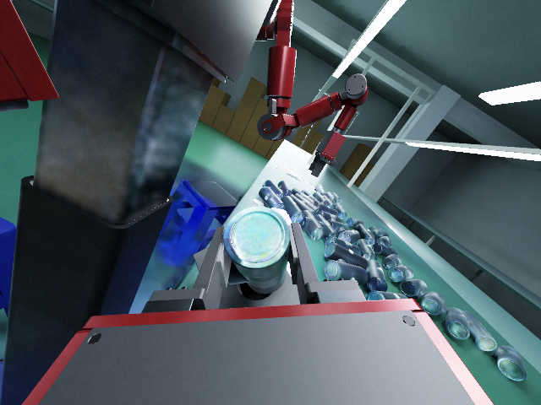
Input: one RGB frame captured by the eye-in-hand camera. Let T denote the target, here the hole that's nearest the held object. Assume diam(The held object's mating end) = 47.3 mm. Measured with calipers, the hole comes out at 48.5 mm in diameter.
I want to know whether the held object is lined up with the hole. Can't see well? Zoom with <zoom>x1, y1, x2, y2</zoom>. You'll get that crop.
<zoom>200, 210, 340, 350</zoom>
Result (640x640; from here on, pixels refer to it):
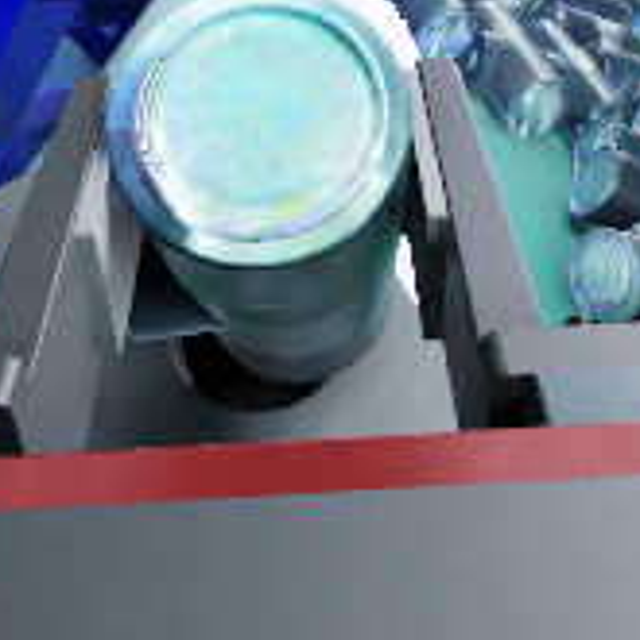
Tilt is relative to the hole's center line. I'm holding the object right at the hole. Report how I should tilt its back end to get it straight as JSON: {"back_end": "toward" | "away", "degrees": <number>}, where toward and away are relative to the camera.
{"back_end": "away", "degrees": 3}
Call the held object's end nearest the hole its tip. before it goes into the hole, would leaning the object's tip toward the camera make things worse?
no
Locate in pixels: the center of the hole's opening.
[260, 308]
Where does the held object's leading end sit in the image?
[299, 283]
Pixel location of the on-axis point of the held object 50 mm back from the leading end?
[285, 225]
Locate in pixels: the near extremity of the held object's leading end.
[330, 377]
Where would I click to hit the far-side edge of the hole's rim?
[234, 220]
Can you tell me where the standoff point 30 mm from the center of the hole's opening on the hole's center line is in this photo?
[246, 271]
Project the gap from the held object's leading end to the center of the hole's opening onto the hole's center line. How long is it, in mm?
Hard to tell at this size: about 0 to 8 mm. A closer look would settle it.
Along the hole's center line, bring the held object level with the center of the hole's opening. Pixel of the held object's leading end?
[300, 286]
